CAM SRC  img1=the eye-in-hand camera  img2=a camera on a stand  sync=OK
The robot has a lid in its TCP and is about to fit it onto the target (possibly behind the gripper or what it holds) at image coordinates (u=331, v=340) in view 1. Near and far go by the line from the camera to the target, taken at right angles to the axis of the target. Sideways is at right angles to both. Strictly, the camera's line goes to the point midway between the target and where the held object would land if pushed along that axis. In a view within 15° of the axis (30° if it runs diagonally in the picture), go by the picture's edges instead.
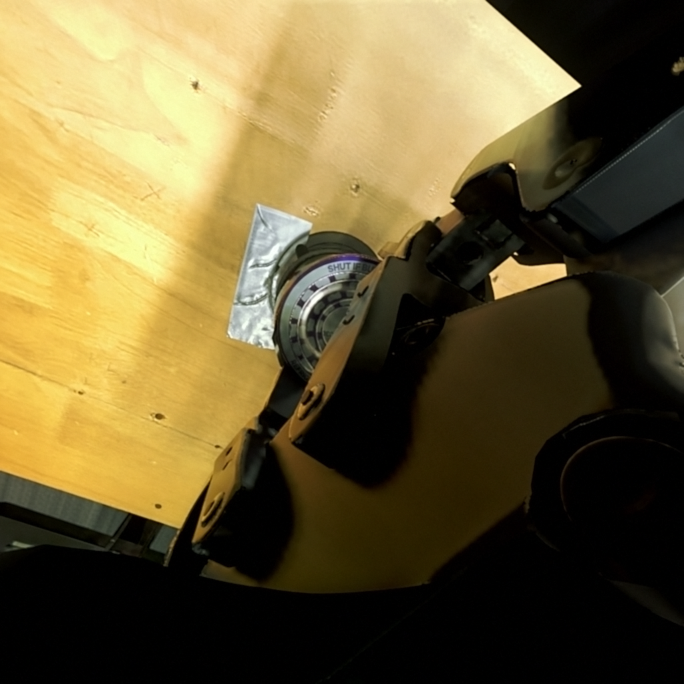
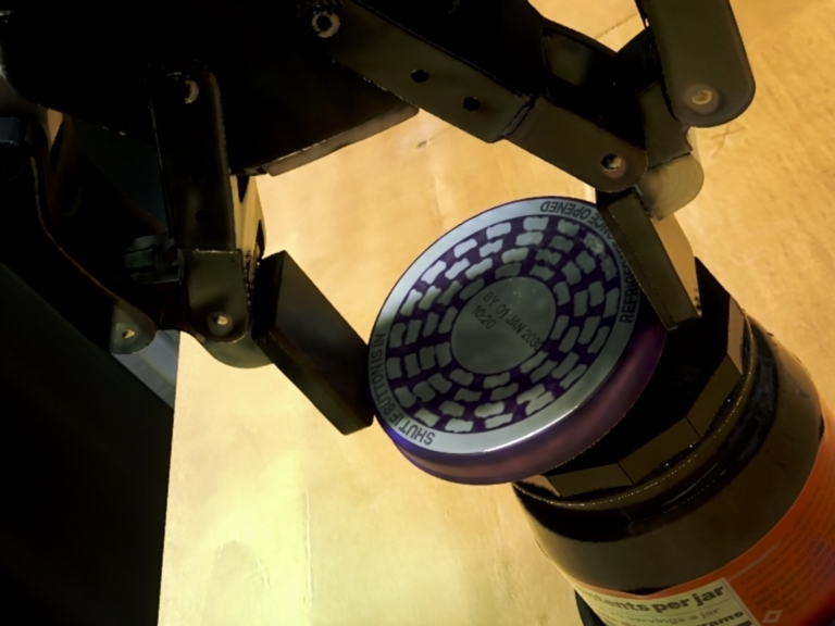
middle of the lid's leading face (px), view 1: [350, 328]
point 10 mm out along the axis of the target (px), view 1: [332, 347]
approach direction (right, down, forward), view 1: [-0.04, -0.35, 0.94]
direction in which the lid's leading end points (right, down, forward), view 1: [0.09, -0.30, 0.95]
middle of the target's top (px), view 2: [595, 356]
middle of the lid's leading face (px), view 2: [518, 343]
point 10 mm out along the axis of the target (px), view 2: [573, 326]
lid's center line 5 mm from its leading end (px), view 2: [507, 330]
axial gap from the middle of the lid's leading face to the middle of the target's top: 10 mm
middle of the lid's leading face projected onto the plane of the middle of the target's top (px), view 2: [540, 372]
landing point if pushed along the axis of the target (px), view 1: [349, 322]
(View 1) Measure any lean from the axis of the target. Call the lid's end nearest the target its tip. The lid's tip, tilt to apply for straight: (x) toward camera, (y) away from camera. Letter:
x
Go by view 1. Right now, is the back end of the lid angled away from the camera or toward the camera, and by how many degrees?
Toward the camera, 4 degrees
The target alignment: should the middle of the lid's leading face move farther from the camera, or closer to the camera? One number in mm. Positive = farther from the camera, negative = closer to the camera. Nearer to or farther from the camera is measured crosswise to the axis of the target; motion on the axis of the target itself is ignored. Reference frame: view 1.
8
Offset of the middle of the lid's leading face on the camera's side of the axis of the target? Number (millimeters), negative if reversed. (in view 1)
8
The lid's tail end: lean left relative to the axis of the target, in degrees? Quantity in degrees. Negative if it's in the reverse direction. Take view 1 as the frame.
7
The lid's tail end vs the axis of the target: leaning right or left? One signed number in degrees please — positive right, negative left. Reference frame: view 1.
-7
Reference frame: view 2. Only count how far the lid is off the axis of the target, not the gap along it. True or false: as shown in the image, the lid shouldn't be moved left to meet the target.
True
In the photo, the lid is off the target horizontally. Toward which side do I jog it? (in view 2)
The right side
